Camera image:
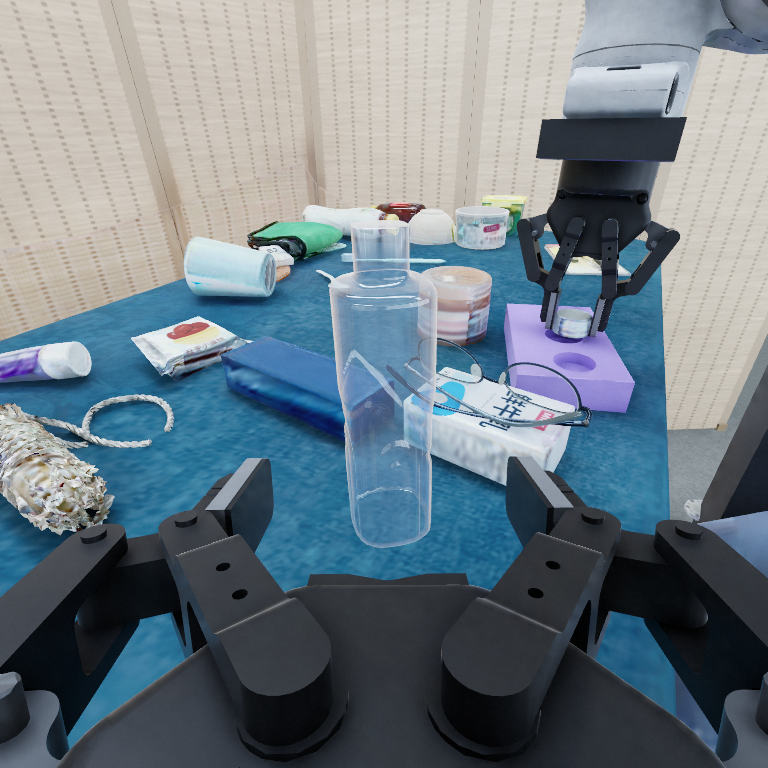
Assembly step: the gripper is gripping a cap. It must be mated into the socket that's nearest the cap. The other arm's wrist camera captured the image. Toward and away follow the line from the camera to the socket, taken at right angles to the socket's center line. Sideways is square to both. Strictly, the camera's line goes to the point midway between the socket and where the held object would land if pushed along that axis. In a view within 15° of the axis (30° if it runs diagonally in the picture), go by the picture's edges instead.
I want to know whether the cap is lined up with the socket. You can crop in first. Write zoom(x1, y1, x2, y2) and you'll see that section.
zoom(520, 280, 620, 380)
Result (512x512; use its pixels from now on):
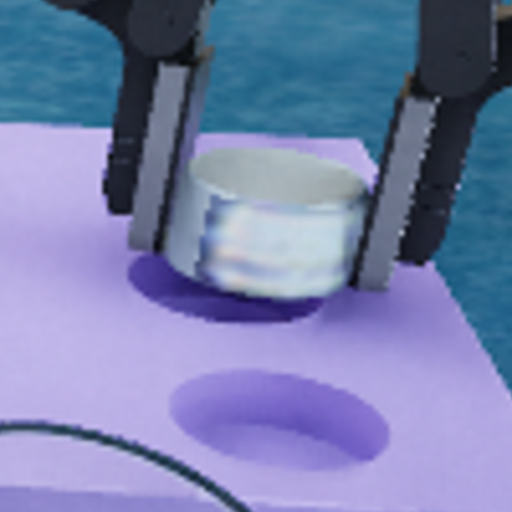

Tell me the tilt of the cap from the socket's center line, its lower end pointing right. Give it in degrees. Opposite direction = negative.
0

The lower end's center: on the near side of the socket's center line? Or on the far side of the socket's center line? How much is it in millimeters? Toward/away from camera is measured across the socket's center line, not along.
Can't tell exactly from this view: somewhere between 6.0 mm to the near side and 5.0 mm to the far side. I'd look again from closer, or from another side.

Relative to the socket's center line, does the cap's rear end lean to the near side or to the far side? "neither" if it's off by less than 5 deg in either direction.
neither

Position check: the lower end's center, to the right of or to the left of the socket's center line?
Right

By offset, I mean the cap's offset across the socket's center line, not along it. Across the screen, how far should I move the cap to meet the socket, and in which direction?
5.1 mm to the left

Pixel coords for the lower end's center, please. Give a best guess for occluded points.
(257,264)

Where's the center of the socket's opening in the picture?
(224,283)

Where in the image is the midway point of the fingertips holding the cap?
(266,228)

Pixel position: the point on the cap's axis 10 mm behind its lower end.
(268,215)

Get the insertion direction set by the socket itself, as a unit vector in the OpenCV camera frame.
[0.02, 0.86, 0.51]

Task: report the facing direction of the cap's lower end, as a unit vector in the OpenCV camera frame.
[0.00, 0.88, 0.48]

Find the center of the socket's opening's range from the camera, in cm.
47.5 cm

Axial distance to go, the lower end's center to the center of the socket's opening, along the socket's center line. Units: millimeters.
3.6 mm

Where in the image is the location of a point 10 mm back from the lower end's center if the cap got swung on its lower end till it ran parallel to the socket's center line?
(267,215)

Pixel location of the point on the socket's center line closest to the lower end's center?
(228,266)

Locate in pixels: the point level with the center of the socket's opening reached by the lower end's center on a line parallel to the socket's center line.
(254,280)

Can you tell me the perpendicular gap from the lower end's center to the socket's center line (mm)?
6.1 mm
